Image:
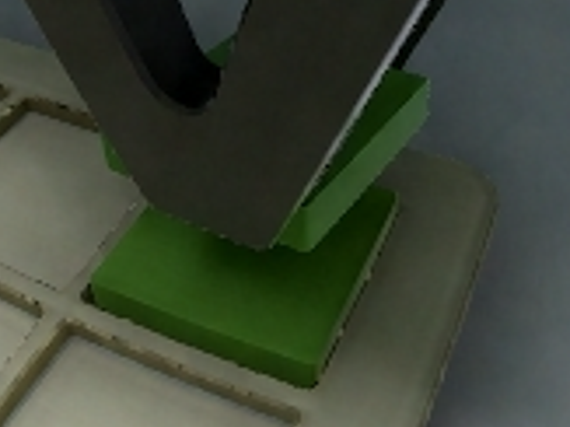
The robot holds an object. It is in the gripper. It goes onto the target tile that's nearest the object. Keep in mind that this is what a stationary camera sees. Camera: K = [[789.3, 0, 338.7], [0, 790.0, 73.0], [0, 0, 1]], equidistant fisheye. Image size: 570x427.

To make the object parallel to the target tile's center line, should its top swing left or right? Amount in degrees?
Right, 2°

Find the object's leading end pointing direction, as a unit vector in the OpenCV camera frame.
[0.02, 0.86, 0.50]

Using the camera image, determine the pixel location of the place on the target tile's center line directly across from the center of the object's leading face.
(246, 189)

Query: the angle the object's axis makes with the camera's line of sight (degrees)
55°

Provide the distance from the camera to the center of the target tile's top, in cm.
8.4 cm

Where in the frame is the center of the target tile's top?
(249, 235)

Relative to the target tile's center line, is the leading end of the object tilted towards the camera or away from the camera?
Towards

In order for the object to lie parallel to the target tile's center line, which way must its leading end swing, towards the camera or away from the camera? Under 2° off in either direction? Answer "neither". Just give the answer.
Away

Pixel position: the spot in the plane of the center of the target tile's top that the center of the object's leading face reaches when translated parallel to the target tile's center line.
(272, 189)

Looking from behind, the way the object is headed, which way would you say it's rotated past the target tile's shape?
Clockwise.

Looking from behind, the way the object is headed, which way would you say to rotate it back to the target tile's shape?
Counterclockwise.

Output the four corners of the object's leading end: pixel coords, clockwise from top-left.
(105, 169), (245, 64), (428, 118), (307, 255)

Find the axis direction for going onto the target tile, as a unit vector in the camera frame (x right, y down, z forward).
[-0.02, 0.82, 0.57]

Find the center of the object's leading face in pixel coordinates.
(271, 144)

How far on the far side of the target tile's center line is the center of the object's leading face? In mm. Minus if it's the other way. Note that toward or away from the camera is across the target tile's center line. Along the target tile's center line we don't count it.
6.8

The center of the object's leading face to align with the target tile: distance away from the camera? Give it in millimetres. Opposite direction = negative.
-6.8
